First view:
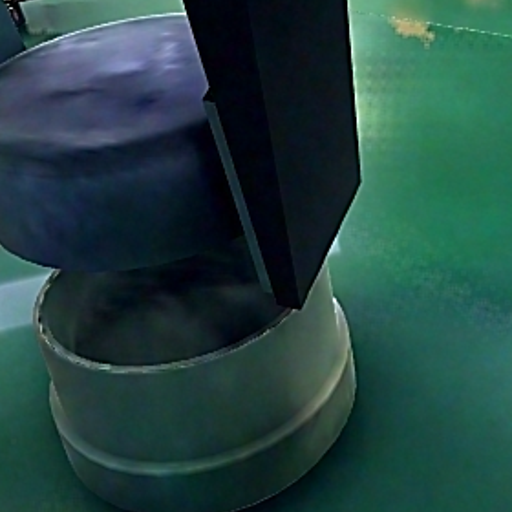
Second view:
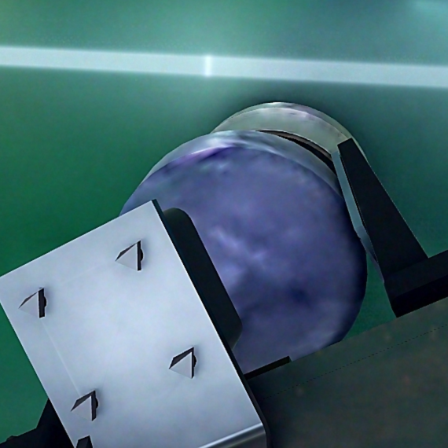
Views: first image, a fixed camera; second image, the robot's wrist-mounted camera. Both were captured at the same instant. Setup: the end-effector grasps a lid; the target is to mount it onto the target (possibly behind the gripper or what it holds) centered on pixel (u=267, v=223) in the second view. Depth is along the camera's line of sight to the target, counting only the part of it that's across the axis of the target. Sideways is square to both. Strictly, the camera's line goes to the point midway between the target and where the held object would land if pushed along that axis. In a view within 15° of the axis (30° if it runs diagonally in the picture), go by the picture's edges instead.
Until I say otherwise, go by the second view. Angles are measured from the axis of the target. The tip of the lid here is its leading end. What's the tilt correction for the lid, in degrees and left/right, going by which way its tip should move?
6° right
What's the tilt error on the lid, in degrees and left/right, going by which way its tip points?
6° left
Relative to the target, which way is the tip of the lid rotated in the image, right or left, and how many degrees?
Left, 6 degrees
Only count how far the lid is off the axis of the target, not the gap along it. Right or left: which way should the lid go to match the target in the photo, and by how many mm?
Right, 4 mm
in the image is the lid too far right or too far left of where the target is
too far left
